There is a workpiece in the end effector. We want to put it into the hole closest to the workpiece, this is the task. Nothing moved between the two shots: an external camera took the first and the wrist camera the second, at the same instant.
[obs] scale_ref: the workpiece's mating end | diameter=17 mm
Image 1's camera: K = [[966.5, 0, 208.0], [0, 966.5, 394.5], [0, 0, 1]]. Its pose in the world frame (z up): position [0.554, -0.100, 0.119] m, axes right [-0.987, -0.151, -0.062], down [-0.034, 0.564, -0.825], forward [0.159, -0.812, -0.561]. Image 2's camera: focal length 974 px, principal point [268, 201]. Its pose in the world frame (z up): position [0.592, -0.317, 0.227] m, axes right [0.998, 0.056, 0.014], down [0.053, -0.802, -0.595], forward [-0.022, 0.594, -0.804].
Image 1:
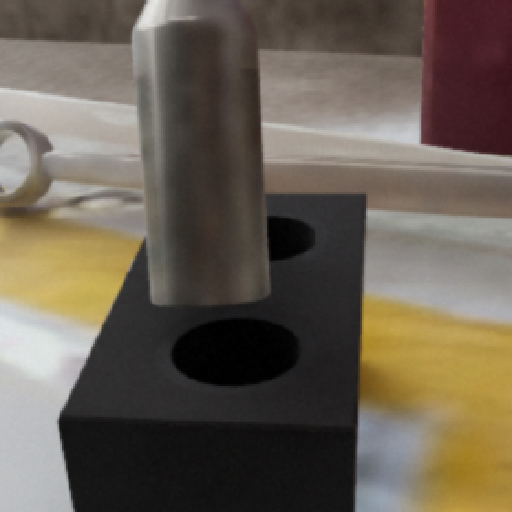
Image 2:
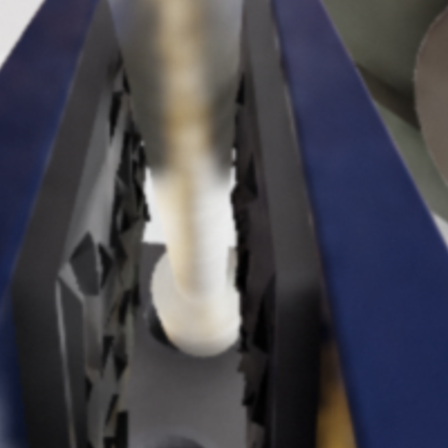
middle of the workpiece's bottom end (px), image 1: [210, 300]
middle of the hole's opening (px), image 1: [235, 350]
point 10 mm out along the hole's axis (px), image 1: [232, 287]
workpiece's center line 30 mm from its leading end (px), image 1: [199, 77]
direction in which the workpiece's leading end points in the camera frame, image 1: [0.05, 0.98, 0.21]
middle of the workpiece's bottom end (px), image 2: [203, 315]
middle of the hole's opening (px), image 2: [188, 311]
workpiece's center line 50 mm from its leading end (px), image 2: [196, 271]
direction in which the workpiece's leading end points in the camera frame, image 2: [-0.04, 0.25, 0.97]
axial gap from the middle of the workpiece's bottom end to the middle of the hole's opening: 5.8 mm
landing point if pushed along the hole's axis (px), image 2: [204, 329]
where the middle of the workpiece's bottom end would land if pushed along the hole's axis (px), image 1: [212, 335]

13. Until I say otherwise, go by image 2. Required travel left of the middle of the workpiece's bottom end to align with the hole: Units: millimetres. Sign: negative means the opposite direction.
3.1

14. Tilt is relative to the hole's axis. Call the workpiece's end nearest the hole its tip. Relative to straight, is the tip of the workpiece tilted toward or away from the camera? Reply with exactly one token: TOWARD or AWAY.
AWAY

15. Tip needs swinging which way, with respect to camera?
Toward the camera.

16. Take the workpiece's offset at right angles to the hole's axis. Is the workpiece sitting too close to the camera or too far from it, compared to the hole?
Too close

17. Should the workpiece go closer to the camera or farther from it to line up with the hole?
Farther
